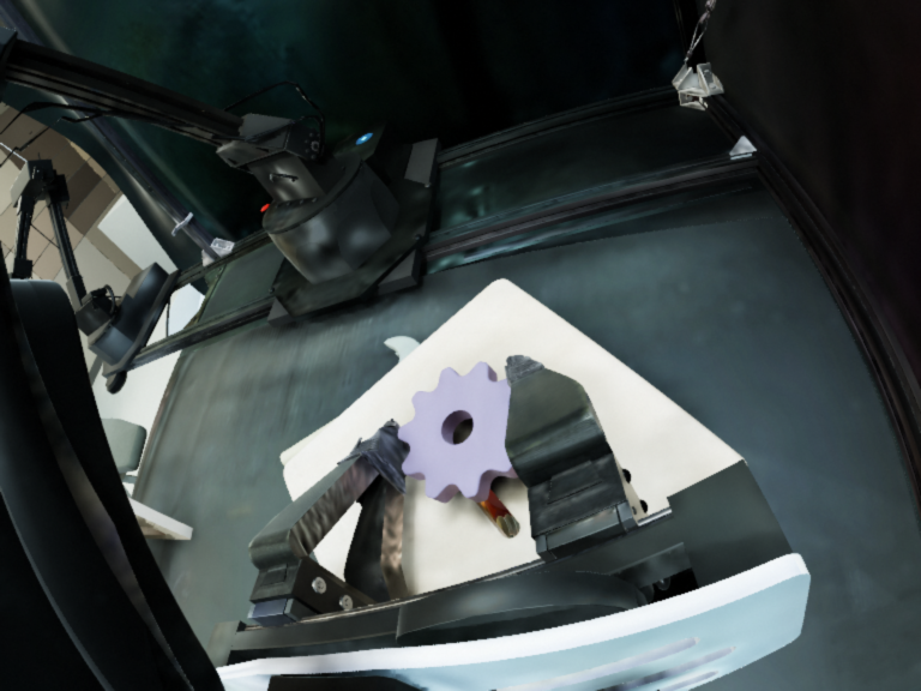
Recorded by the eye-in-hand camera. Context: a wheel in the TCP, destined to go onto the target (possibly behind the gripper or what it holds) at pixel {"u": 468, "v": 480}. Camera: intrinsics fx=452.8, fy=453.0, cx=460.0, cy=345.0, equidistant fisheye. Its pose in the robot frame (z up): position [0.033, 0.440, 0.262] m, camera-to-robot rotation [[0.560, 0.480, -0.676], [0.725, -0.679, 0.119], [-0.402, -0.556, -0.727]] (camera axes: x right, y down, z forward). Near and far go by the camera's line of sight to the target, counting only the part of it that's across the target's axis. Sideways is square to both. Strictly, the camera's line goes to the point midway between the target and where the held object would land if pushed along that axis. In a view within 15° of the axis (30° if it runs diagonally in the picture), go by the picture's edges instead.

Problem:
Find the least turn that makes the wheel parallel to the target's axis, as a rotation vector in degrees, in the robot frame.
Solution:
[-6, 0, 0]
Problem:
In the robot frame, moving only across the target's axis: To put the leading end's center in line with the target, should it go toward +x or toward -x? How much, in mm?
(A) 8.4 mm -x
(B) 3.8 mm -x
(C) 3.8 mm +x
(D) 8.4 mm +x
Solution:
D
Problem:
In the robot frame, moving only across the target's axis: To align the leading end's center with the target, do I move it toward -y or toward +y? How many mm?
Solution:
12.1 mm -y
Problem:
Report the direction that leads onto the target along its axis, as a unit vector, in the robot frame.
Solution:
[0.00, 0.00, -1.00]
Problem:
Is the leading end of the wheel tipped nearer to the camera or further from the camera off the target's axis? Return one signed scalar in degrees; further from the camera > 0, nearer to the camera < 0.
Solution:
-1
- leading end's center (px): (468, 435)
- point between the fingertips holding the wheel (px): (455, 395)
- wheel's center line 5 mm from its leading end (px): (462, 430)
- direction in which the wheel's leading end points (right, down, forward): [0.48, 0.48, 0.73]
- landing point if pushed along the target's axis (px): (478, 445)
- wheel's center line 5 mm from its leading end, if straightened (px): (463, 429)
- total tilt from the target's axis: 6°
